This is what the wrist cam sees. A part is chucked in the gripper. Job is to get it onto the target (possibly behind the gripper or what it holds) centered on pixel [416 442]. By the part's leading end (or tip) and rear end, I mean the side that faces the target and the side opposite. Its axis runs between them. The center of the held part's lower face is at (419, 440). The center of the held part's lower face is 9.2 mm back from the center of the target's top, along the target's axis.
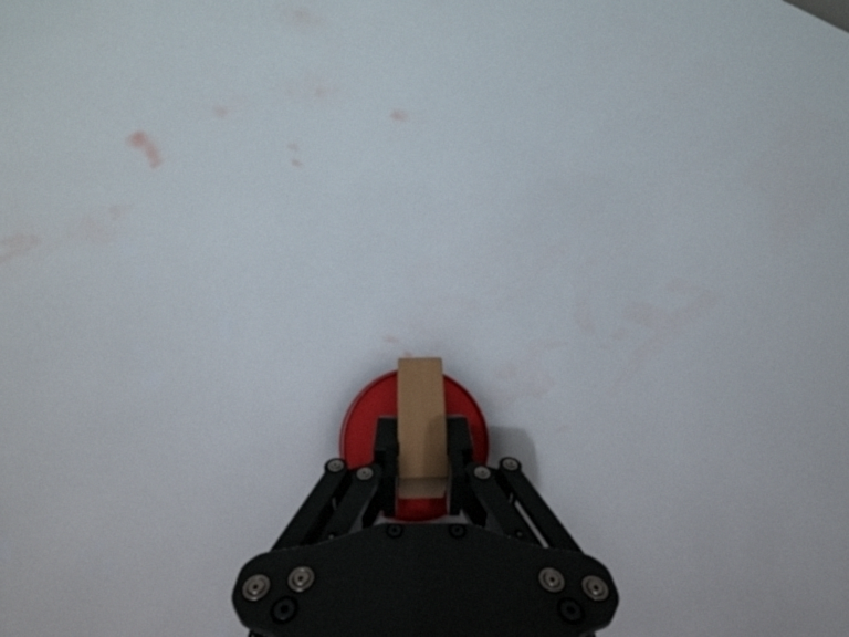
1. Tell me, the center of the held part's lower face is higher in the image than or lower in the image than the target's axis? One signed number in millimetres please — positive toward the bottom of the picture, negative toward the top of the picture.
-1

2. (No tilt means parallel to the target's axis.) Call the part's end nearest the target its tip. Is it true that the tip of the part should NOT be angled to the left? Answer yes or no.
no

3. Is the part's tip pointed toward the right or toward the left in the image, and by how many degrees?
Toward the right, 4.9°

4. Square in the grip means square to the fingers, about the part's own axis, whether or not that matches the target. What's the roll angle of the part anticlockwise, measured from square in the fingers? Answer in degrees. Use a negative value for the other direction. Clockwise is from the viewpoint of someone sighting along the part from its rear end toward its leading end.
1.3

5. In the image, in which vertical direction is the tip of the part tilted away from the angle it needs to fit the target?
Down

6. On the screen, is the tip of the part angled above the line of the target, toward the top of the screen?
No

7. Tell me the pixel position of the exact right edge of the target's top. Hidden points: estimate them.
(489, 442)

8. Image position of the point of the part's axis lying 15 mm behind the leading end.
(420, 427)

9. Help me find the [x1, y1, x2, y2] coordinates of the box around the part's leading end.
[398, 389, 443, 499]

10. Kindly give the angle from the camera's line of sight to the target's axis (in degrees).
6.2

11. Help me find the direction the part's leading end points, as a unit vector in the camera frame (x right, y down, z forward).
[-0.03, 0.55, 0.83]

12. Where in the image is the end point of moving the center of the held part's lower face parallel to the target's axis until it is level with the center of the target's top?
(417, 440)
